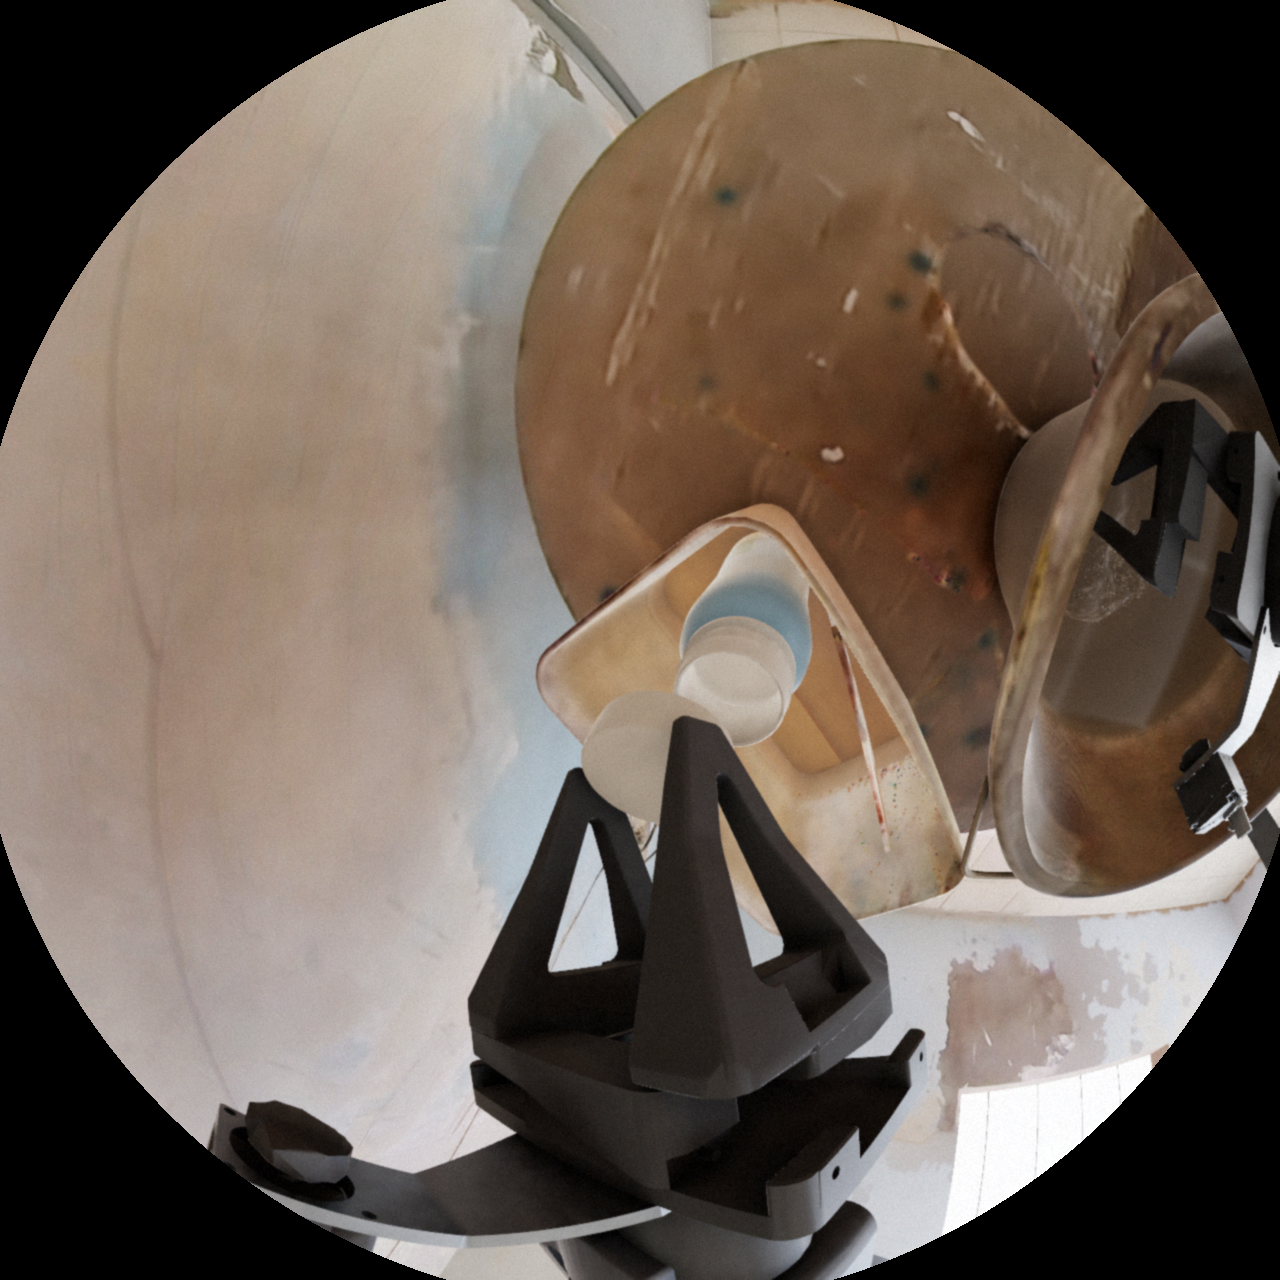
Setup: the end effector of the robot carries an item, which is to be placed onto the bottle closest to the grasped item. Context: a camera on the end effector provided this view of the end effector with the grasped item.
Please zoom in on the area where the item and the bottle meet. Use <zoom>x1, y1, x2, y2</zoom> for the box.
<zoom>550, 570, 880, 900</zoom>
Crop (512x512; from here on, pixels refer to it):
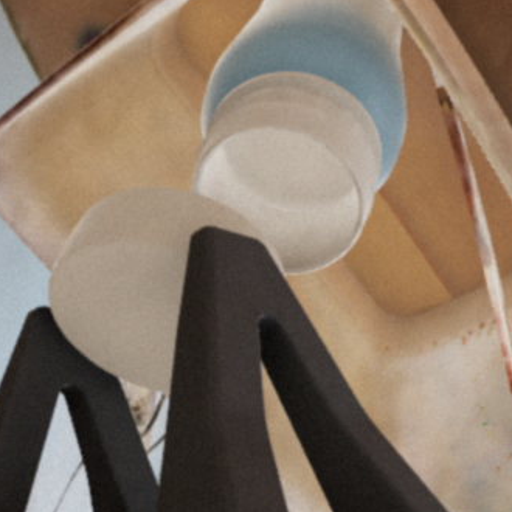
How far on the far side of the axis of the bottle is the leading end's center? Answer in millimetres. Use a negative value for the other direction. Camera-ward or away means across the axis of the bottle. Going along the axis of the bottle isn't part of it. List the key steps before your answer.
Leading end at (176,272), bottle at (276,205)
Gap along the axis ≈ 15.3 mm
Pushed straight on, it lands at (198,226)
Its miss has a component of 48.9 px away from the camera
Scale that way ≈ 4.1 px/mm
Offset = 48.9 / 4.1 = 11.9 mm
So: 11.9
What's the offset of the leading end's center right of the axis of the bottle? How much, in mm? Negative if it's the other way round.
-12.7
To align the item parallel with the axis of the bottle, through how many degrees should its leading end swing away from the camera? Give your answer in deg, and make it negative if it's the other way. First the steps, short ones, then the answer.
If it were straight, the item would be seen about 42° from end-on
It's seen about 48° from end-on
Its tail end leans 48 - 42 = 6° away from the camera, so its leading end points towards the camera
So: 6
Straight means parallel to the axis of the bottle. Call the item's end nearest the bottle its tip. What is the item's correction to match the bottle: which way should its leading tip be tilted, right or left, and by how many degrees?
Right, 3 degrees
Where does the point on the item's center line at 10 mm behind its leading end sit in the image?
(161,312)
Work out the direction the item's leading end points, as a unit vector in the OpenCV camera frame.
[0.30, -0.53, 0.79]
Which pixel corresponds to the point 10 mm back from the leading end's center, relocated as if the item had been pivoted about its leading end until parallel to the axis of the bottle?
(160,307)
